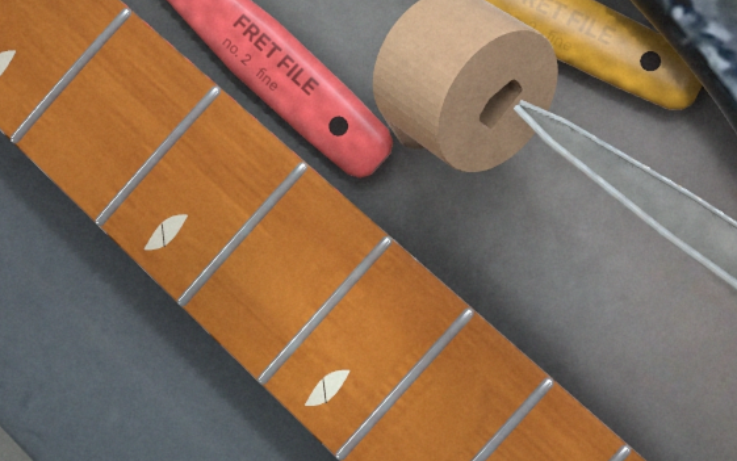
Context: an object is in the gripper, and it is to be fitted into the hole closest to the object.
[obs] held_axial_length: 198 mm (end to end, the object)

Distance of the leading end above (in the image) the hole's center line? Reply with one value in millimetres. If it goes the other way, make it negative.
1.7
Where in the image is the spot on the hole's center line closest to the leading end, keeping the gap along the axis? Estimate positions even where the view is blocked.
(526, 120)
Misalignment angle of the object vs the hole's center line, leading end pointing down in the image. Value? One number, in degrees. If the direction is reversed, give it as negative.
-1
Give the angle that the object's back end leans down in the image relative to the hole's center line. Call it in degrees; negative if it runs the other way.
1
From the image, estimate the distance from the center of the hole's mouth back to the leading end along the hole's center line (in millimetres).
8.7 mm
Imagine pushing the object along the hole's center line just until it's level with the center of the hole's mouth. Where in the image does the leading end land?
(490, 87)
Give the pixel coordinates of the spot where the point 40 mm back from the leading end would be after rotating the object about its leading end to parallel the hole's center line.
(661, 198)
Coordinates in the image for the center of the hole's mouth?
(499, 102)
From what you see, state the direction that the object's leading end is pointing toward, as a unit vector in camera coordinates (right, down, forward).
[-0.61, -0.52, 0.59]
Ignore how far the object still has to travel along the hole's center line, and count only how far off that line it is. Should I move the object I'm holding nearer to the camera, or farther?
I should move it farther.
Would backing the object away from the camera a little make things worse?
No
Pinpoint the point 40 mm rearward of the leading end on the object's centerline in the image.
(666, 206)
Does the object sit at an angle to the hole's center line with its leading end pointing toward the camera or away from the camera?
Toward
